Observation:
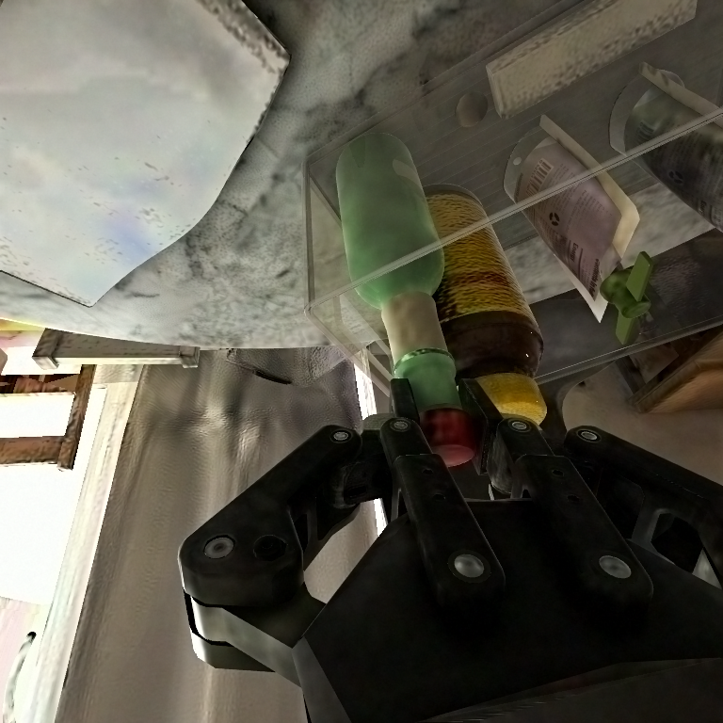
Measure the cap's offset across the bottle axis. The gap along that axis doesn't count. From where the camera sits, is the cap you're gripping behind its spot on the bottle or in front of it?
In front
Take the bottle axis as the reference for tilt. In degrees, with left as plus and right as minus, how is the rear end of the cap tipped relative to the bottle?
+5°
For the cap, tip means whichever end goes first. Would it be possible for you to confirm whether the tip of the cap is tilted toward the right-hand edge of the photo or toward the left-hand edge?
It is tilted toward the right-hand edge.
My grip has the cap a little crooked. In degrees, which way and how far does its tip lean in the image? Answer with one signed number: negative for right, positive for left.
-5°
